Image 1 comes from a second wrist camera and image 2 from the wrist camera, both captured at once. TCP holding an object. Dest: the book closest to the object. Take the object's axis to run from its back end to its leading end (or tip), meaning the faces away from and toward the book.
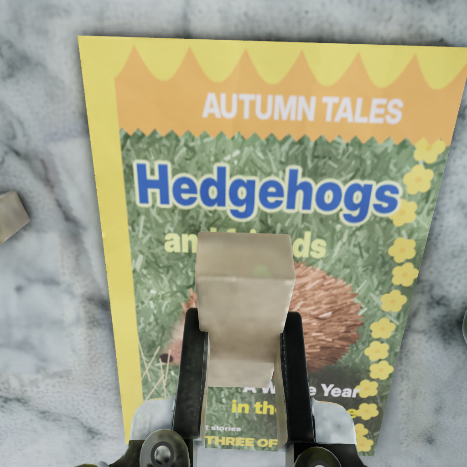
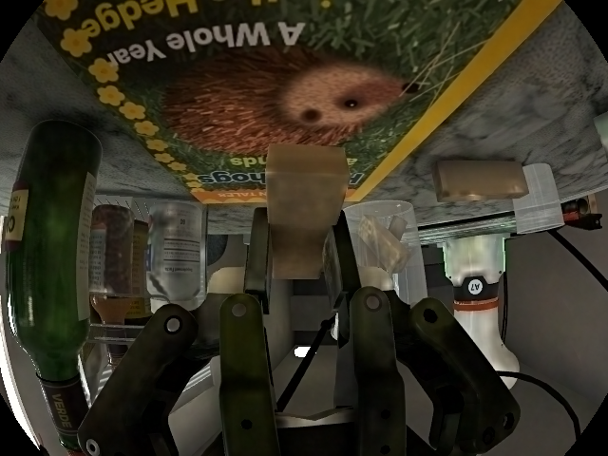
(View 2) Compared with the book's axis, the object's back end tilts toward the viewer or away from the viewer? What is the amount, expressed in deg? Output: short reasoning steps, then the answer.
If it were straight, the object would be seen about 77° from end-on
It's seen about 51° from end-on
Its back end leans 77 - 51 = 26° toward the viewer, so its leading end points away from the viewer
=> 26 deg toward
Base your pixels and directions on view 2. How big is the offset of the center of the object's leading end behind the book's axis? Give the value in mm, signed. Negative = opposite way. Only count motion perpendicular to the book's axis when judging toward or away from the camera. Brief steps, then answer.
View 2: leading end at [299, 213], book at [283, 138]
View 1: leading end at [240, 303], book at [257, 291]
Let g be the gap along the axis, d the offset away from view 2's camera, and s the offset to the right in view 2
s ≈ 6.5 mm
In view 2 it looks 32.8 mm out along the axis: 0.85 g + 0.52 d - 0.02 s = 32.8
In view 1 it looks 3.6 mm out along the axis: 0.52 g - 0.85 d - 0.03 s = 3.6
Solving: g = 30.2 mm, d = 14.0 mm
=> 14.0
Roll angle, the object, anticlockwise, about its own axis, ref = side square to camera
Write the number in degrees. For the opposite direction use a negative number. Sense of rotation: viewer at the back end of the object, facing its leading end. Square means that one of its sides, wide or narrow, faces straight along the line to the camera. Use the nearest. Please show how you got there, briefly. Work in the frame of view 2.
Across its leading end, its midline runs from [271, 213] to [327, 214]
Square to the camera, that would run from [271, 215] to [328, 212]
So it's rolled about 5° clockwise
=> -5
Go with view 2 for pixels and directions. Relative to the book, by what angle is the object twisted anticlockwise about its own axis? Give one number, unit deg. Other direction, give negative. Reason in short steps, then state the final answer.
Across its leading end, its midline runs from [271, 213] to [327, 214]
Matched to the book, that would run from [271, 213] to [327, 214]
So it's rolled about 0°
=> 0
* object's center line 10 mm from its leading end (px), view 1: [240, 329]
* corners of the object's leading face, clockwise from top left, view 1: [197, 229], [291, 231], [267, 351], [206, 349]
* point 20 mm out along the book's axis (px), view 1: [258, 319]
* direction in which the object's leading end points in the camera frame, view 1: [0.01, -0.75, 0.66]
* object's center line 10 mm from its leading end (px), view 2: [300, 232]
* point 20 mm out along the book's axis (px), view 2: [283, 181]
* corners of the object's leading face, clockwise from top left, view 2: [268, 142], [344, 145], [317, 254], [273, 254]
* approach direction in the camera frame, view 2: [-0.04, -0.98, 0.17]
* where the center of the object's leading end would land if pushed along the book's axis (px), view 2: [297, 153]
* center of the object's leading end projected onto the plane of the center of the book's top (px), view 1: [241, 262]
